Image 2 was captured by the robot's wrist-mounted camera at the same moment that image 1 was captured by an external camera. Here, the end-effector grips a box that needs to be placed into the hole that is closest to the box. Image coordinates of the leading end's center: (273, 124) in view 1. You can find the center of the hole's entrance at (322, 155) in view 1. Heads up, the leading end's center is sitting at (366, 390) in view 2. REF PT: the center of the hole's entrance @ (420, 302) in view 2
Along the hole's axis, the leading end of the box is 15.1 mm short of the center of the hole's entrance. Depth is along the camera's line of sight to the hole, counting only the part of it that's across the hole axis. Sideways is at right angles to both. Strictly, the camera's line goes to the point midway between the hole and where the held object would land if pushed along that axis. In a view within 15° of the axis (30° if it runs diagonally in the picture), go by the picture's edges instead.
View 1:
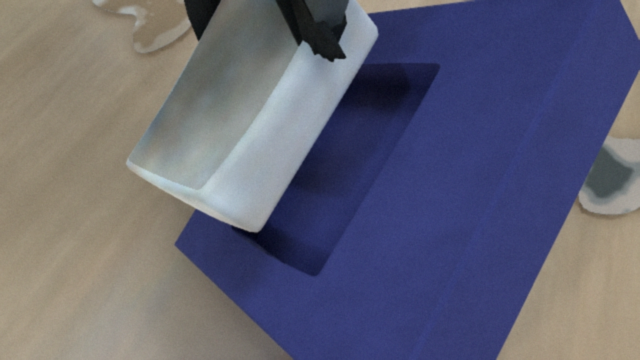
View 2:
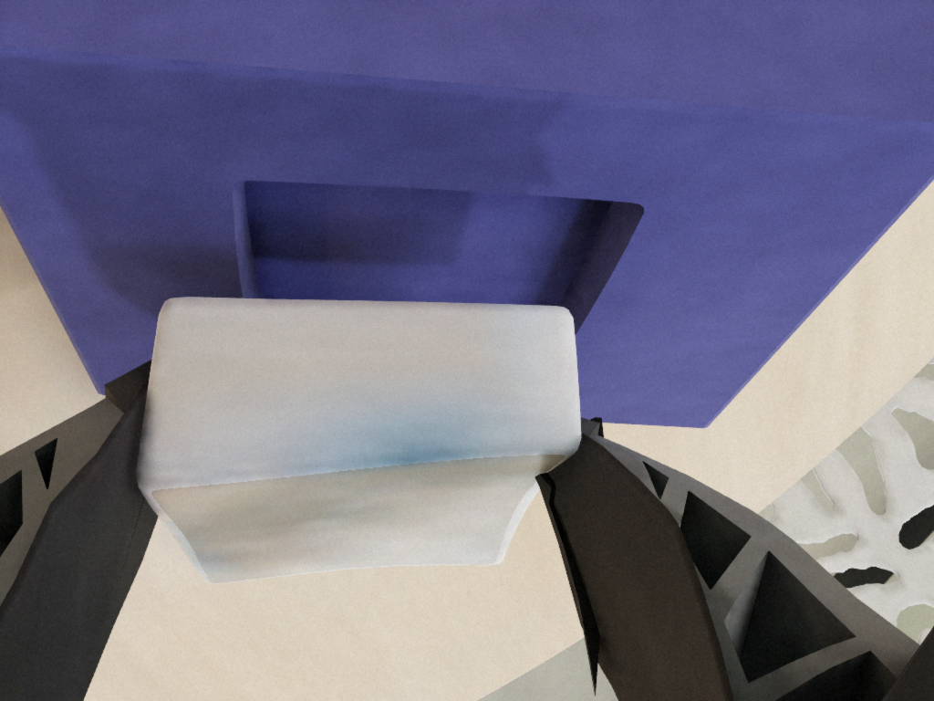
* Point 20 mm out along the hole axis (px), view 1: (272, 118)
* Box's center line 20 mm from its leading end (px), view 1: (219, 83)
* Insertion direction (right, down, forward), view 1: [0.67, 0.47, 0.57]
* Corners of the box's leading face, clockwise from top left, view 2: (153, 285), (574, 300), (512, 463), (215, 455)
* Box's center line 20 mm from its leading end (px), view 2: (361, 523)
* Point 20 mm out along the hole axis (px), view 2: (415, 425)
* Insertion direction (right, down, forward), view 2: [0.02, -0.92, 0.40]
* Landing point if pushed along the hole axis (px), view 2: (371, 298)
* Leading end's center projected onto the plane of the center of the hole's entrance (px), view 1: (309, 151)

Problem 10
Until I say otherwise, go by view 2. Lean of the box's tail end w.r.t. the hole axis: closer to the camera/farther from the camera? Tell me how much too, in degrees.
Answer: Closer, 1 deg

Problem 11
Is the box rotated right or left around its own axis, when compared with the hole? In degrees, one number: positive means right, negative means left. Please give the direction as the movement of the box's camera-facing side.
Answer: -1

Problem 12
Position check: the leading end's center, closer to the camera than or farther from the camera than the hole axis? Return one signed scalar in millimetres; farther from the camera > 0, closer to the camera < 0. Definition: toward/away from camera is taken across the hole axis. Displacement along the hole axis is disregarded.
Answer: 0

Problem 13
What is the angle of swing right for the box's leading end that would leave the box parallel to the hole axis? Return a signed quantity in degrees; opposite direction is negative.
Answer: 1

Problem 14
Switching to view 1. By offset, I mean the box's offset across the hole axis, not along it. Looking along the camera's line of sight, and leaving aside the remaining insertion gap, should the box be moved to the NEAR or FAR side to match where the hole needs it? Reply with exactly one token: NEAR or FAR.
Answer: NEAR

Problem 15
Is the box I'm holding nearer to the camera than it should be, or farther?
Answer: It's farther than it should be.
